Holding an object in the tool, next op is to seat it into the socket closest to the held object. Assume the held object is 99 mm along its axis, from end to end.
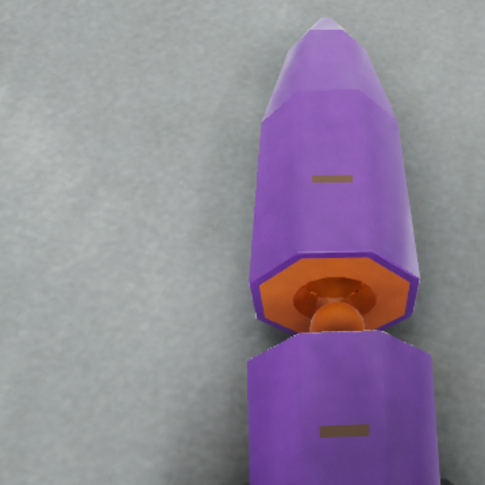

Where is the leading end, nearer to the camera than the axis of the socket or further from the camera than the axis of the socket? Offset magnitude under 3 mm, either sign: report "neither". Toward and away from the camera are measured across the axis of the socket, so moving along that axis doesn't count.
neither

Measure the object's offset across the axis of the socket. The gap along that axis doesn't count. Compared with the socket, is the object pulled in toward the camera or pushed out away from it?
Pulled in

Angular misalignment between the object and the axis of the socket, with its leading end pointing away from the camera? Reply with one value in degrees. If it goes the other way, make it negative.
-1

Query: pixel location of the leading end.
[336, 305]

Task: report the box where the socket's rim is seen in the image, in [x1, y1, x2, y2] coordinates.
[294, 278, 374, 319]

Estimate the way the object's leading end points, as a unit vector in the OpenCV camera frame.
[-0.05, -0.90, 0.43]

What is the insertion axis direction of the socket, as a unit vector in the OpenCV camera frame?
[-0.04, -0.90, 0.44]

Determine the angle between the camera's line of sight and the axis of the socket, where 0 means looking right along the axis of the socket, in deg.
59

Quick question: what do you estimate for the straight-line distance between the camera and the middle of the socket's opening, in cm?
14.3 cm

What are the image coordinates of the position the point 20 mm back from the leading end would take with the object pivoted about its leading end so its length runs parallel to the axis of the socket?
[339, 396]

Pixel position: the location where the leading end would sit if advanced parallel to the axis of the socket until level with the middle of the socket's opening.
[336, 295]

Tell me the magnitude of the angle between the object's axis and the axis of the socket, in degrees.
1
